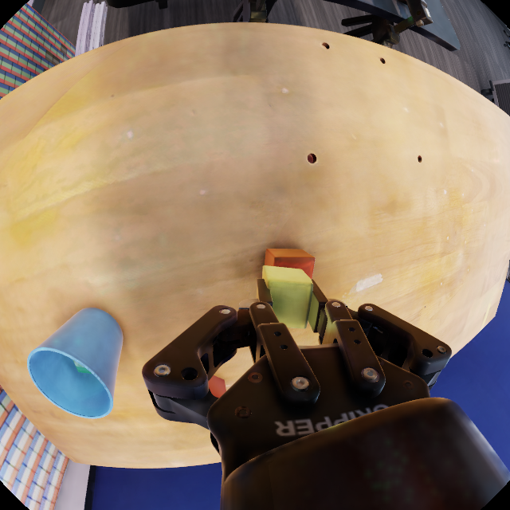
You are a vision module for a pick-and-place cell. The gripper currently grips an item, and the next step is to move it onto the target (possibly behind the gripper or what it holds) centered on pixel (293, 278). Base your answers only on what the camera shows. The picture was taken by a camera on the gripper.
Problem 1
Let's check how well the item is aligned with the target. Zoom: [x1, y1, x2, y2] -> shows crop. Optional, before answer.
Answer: [190, 240, 330, 380]
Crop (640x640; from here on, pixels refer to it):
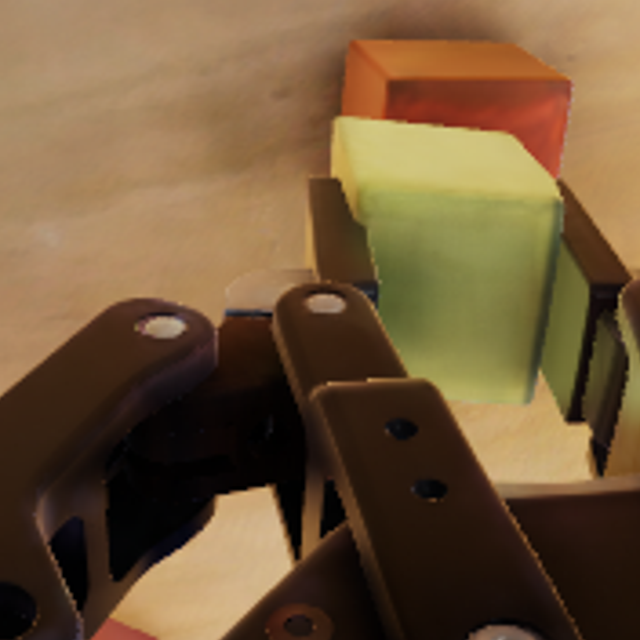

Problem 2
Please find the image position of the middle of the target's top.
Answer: (472, 176)

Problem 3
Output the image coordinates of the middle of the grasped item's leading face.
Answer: (416, 216)

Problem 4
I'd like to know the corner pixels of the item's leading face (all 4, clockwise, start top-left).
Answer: (334, 114), (516, 125), (492, 310), (322, 302)

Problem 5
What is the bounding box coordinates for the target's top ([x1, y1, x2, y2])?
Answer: [365, 77, 576, 272]

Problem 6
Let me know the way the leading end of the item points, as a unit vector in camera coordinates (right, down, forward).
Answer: [0.04, -0.29, 0.96]

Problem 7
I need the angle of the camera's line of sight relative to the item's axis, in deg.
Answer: 24.9

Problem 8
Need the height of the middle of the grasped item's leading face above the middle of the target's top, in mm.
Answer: 16.3

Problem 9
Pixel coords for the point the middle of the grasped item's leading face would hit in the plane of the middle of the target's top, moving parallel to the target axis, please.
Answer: (387, 180)

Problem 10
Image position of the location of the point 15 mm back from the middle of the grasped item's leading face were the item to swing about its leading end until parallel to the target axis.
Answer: (448, 255)

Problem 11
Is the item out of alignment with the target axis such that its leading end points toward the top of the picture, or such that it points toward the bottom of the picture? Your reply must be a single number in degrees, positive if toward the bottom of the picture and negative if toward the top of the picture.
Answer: -0.8

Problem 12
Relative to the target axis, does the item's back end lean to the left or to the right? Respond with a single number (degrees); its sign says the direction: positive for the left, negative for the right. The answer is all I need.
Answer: 15.3

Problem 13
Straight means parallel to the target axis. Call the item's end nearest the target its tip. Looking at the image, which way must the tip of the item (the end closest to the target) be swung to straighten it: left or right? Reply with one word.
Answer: left
